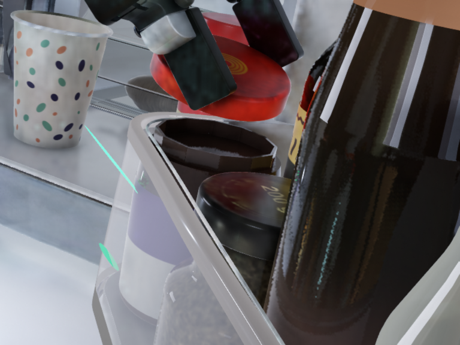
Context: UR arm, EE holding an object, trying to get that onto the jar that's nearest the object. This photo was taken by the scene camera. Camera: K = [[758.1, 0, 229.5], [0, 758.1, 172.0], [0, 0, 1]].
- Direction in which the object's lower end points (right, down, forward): [-0.29, 0.81, 0.51]
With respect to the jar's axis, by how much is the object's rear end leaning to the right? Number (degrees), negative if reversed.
6
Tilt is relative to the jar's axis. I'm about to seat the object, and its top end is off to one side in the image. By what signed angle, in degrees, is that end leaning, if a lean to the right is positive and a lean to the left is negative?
6°
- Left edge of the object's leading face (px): x=150, y=63
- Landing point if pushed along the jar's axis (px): x=208, y=133
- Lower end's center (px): x=218, y=84
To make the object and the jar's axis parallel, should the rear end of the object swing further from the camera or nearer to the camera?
Further
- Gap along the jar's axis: 23.9 mm
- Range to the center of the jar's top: 35.3 cm
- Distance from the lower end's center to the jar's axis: 4.5 mm
